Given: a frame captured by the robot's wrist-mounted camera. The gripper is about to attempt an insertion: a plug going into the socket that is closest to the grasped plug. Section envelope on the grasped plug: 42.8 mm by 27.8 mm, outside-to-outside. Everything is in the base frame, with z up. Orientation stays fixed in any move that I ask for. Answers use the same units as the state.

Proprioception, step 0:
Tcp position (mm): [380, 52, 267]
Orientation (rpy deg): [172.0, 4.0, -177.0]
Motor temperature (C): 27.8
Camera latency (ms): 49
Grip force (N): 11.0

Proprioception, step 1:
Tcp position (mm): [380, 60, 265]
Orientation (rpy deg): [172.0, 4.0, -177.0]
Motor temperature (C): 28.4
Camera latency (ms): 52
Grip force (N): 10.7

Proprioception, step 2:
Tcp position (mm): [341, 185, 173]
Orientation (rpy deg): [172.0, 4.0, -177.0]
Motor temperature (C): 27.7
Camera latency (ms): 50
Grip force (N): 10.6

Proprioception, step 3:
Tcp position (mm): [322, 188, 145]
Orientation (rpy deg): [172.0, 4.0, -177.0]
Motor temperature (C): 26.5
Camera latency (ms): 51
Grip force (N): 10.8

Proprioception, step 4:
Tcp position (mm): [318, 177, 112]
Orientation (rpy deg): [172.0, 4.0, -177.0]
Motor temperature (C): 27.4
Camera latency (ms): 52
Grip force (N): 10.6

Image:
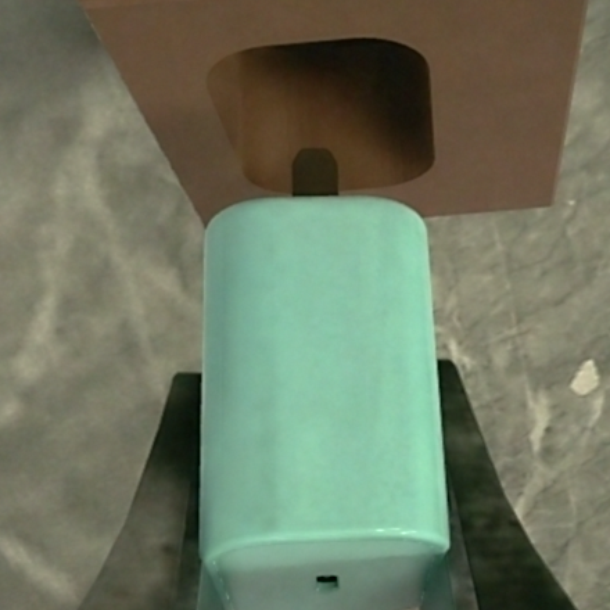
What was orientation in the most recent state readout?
[172.0, 4.0, -177.0]

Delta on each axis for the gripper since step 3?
[-4, -11, -33]
